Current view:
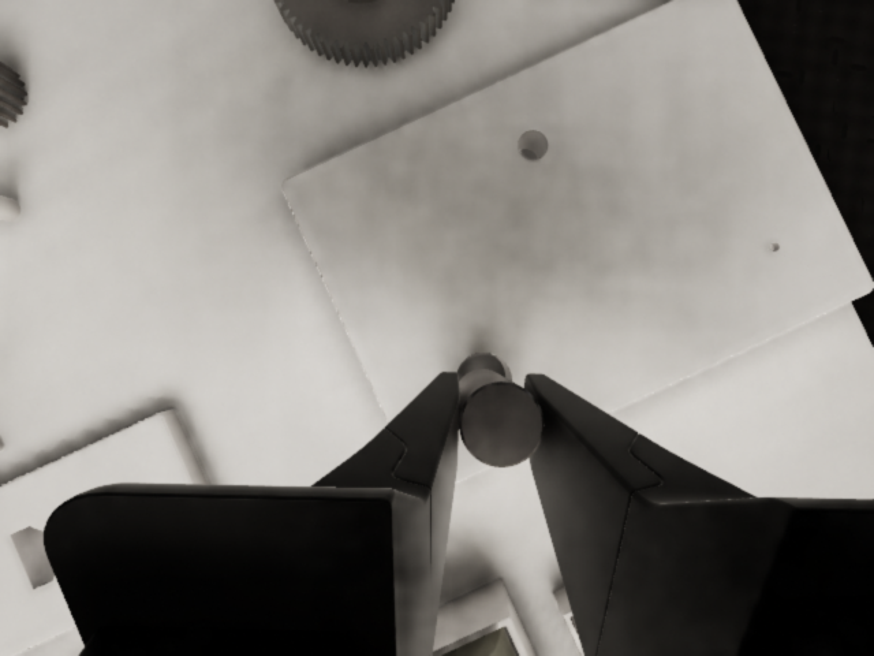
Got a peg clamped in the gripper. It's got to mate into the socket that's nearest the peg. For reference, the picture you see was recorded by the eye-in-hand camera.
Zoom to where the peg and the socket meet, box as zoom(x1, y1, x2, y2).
zoom(390, 300, 560, 470)
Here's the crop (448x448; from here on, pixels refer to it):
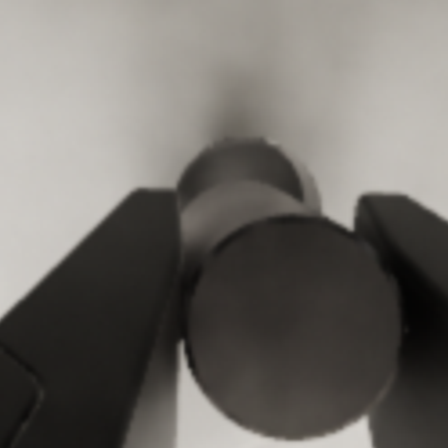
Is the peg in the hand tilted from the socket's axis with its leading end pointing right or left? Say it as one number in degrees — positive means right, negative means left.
1
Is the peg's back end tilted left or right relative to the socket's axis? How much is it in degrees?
left, 1°
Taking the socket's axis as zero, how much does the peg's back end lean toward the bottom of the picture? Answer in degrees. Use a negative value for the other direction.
-1
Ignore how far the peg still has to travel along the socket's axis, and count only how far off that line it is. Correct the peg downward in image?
No
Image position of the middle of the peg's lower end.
(243, 252)
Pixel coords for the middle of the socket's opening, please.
(246, 211)
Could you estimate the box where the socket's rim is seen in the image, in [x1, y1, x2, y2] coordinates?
[172, 138, 320, 285]
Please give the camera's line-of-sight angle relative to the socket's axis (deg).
7°
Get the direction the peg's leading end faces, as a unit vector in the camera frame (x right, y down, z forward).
[0.02, 0.04, 1.00]
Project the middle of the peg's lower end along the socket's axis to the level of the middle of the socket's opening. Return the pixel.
(241, 249)
